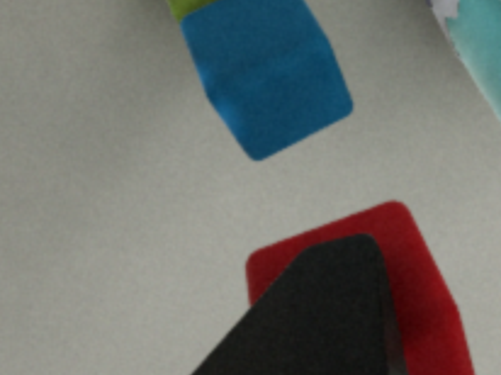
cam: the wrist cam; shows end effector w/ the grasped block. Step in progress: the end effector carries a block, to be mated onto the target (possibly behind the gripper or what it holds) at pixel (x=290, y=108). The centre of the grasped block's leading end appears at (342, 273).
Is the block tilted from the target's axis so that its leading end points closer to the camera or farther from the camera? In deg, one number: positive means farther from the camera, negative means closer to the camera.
+21
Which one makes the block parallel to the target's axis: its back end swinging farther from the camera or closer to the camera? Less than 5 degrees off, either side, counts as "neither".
Farther
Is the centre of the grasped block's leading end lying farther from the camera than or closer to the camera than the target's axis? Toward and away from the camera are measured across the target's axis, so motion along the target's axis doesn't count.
Closer
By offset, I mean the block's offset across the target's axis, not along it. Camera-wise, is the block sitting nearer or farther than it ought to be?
nearer
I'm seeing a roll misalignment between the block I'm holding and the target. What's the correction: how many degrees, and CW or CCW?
6° CCW
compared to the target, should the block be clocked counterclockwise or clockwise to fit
counterclockwise
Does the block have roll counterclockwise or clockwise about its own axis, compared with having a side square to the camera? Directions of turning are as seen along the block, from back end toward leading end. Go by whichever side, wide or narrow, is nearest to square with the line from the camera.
Counterclockwise
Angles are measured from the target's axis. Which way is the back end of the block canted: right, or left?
It's canted left.
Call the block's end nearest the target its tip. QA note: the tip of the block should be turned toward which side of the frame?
Left
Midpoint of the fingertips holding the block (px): (364, 301)
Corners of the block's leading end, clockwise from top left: (241, 248), (399, 190), (429, 295), (289, 349)
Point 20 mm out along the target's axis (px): (327, 183)
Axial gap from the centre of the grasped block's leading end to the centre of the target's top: 38.2 mm
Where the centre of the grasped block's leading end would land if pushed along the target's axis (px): (266, 112)
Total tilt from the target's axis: 22 degrees
